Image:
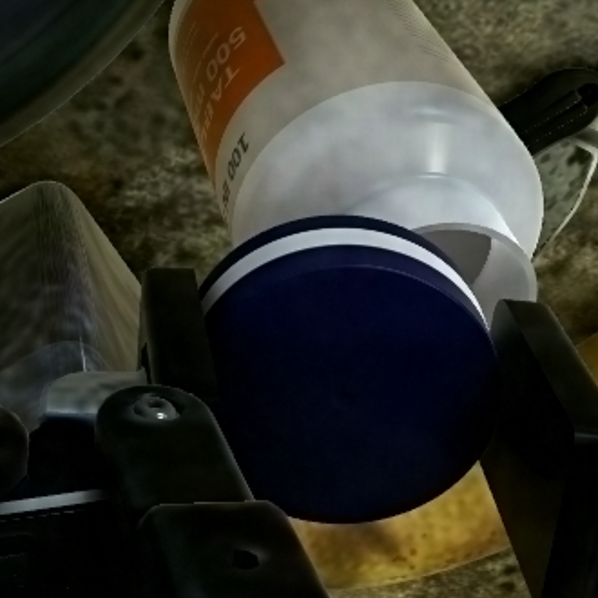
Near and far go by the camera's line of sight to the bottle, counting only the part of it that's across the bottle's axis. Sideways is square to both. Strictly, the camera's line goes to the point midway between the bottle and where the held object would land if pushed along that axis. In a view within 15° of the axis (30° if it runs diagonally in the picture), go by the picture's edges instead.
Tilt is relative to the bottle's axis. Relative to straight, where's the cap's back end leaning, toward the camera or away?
It's leaning toward the camera.
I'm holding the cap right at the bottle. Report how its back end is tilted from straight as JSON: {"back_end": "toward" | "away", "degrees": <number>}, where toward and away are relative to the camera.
{"back_end": "toward", "degrees": 11}
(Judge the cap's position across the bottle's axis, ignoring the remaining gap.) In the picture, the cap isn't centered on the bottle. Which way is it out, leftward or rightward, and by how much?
Leftward, 14.9 mm
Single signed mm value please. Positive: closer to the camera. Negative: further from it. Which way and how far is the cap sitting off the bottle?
15.2
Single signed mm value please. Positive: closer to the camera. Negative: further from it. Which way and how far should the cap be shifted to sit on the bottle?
-15.2
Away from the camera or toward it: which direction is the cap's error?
Toward the camera.
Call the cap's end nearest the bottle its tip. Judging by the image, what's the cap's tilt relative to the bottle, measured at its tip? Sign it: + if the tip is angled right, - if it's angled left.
4°
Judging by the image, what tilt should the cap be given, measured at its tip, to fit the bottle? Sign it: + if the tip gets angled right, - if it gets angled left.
-4°
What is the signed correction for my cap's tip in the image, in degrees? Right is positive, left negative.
-4°
